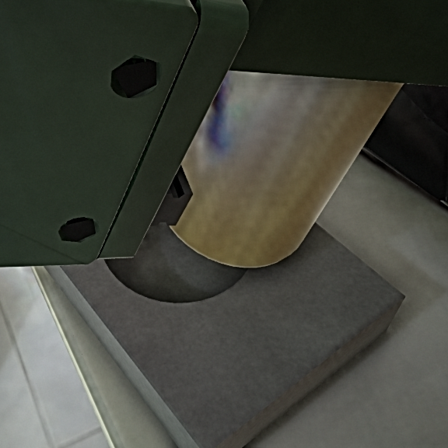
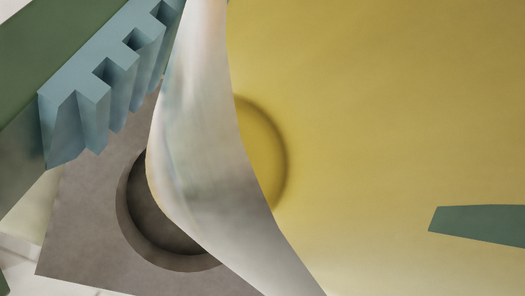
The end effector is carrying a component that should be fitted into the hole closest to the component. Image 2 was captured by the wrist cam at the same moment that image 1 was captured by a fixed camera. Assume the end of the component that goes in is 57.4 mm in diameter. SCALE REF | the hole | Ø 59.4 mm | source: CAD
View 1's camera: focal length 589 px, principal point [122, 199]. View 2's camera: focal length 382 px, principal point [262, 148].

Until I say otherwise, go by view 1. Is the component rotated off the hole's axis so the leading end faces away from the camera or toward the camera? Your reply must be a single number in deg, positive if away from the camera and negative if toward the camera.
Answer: -2
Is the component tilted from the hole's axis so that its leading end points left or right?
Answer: Left
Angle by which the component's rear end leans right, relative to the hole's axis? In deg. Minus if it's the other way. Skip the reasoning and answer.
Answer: 14
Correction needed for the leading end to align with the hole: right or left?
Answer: Left
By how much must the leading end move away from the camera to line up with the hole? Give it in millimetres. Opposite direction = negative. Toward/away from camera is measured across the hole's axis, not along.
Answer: -8.0
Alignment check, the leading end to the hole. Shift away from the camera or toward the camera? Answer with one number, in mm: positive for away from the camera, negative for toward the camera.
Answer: -8.0
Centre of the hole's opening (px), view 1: [176, 234]
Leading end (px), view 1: [229, 207]
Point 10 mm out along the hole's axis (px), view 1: [176, 218]
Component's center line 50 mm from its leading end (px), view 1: [280, 106]
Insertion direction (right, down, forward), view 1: [0.07, 0.65, 0.76]
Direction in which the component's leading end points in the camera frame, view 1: [-0.18, 0.64, 0.74]
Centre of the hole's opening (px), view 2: [190, 202]
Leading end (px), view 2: [220, 163]
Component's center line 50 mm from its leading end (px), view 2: [262, 152]
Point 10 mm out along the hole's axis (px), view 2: [189, 207]
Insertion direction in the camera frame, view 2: [-0.15, -0.06, 0.99]
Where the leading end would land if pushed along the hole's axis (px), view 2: [219, 161]
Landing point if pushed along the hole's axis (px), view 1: [228, 221]
